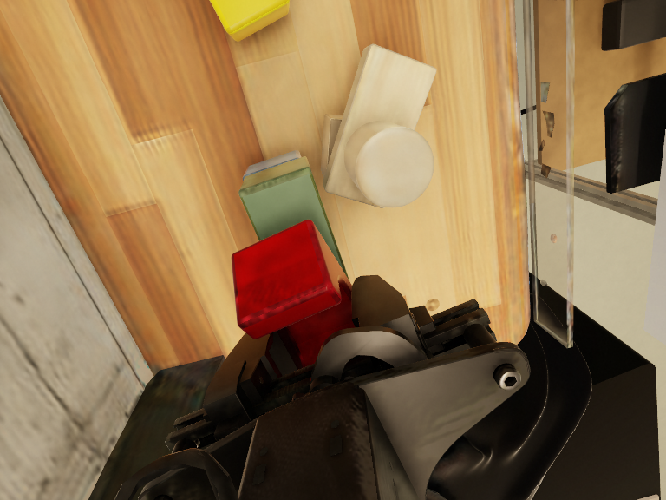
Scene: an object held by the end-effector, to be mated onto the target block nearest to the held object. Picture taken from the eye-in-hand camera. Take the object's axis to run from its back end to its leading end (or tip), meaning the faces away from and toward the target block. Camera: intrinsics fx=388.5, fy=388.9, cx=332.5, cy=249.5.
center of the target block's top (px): (300, 247)
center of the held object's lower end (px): (305, 281)
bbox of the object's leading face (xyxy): [228, 215, 363, 329]
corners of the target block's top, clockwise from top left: (236, 192), (310, 166), (355, 295), (291, 317)
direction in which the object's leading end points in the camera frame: [-0.24, -0.71, 0.66]
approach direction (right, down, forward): [-0.11, -0.38, 0.92]
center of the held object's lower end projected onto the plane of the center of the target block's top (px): (303, 262)
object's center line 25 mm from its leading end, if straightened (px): (308, 316)
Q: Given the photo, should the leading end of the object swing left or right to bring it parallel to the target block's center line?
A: right
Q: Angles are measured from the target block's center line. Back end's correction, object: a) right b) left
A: b
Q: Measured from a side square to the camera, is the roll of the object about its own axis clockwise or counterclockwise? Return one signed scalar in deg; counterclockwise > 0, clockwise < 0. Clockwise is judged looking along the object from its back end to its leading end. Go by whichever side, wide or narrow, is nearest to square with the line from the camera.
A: 15
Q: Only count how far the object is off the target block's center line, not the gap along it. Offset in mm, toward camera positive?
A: -7.0 mm
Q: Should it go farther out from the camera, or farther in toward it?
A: Farther in toward the camera, 7.0 mm.
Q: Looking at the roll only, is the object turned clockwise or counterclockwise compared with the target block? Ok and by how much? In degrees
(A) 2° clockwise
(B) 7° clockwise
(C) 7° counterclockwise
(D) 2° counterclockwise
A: C
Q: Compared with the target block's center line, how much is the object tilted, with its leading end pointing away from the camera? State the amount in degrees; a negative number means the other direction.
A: -25
